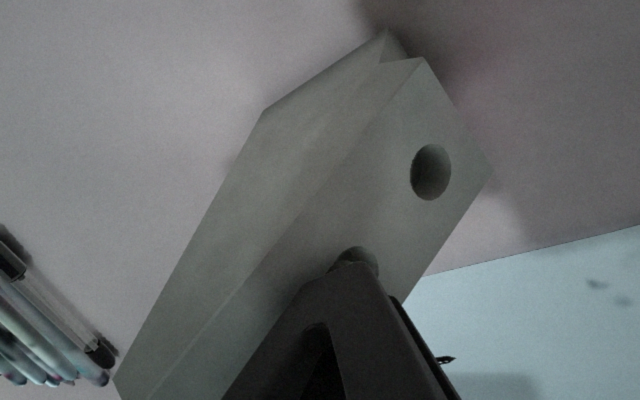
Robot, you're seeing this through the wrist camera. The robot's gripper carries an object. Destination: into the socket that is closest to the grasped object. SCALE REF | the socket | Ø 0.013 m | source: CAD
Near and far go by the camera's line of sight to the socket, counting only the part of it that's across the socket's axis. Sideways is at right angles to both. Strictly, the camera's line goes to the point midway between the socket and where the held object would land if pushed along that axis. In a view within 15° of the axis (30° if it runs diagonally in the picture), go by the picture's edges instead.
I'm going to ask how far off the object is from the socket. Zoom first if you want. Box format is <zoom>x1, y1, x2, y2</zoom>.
<zoom>230, 190, 390, 350</zoom>
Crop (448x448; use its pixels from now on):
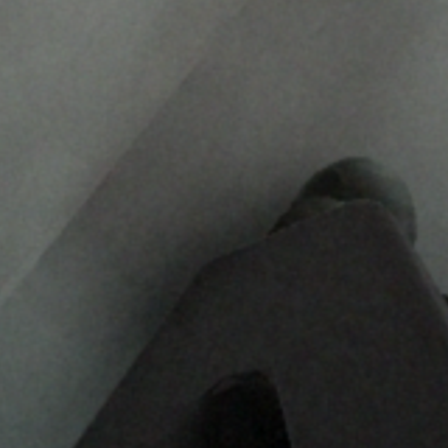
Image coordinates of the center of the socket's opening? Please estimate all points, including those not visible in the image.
(349, 241)
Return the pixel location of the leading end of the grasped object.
(310, 247)
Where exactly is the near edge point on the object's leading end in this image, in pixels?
(268, 228)
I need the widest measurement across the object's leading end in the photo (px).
109 px
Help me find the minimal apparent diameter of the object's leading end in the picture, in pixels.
88 px
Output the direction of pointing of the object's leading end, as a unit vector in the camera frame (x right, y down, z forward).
[-0.42, -0.26, 0.87]
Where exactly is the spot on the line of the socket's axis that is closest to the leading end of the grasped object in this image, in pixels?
(358, 245)
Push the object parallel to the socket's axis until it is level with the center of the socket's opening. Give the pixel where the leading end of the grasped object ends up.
(301, 243)
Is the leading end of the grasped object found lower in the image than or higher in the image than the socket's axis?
Lower
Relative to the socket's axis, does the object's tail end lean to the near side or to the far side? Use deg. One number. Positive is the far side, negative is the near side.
-3
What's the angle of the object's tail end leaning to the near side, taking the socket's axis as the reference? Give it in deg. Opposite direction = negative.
3
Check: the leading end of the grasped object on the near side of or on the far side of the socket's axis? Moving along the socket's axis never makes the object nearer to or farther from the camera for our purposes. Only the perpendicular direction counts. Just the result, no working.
Near side
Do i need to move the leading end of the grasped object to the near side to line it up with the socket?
No
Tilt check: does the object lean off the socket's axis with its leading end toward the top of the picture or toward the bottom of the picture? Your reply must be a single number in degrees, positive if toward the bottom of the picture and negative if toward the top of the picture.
-10
